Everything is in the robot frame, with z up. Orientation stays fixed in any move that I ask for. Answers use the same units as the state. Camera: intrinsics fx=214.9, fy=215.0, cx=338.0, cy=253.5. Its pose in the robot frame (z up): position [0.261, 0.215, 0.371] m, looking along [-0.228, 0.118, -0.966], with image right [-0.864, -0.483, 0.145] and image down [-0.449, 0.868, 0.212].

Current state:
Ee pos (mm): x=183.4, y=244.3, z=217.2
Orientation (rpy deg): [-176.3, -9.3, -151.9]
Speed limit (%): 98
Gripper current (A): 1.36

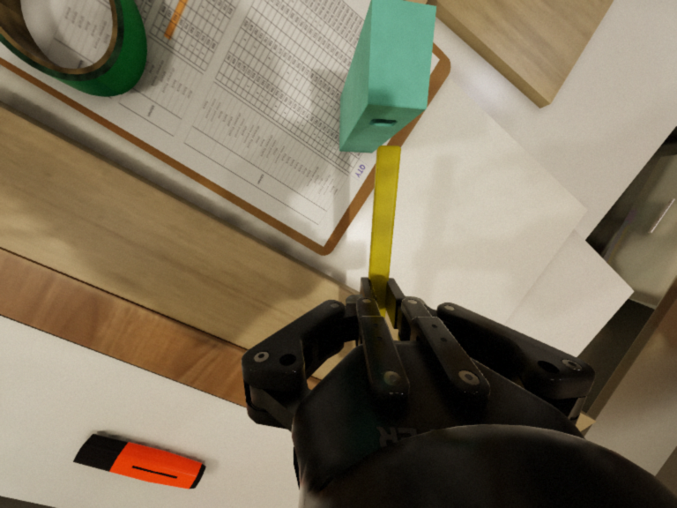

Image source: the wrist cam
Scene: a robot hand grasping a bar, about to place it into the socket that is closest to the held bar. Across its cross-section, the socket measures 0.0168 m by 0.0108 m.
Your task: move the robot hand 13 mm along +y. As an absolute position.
x=183.4, y=257.3, z=217.2
